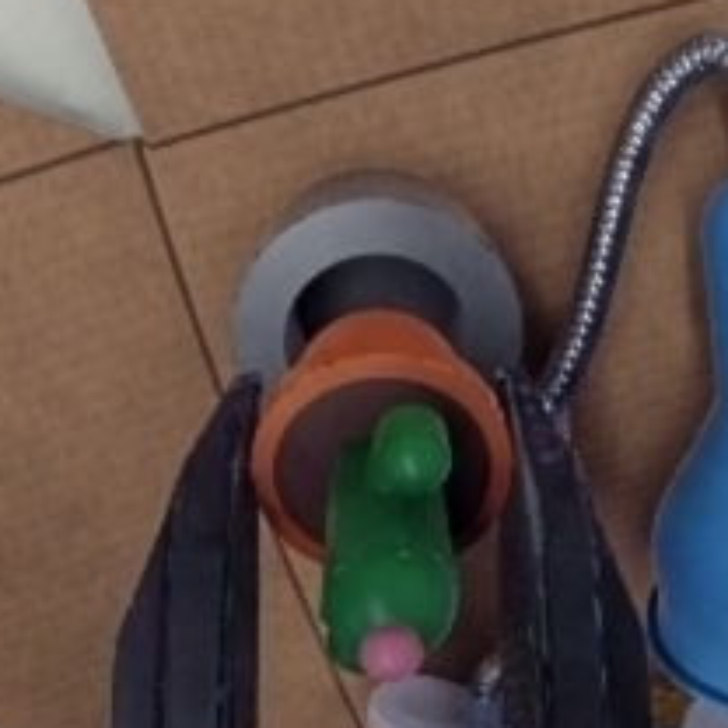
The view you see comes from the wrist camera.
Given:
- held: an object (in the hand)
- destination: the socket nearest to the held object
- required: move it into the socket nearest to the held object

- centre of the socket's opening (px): [376, 343]
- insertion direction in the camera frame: [0.00, -0.15, 0.99]
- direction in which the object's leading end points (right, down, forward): [-0.01, -0.17, 0.99]
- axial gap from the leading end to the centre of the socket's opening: 23.8 mm
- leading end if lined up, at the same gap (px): [378, 394]
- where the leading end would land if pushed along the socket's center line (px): [376, 336]
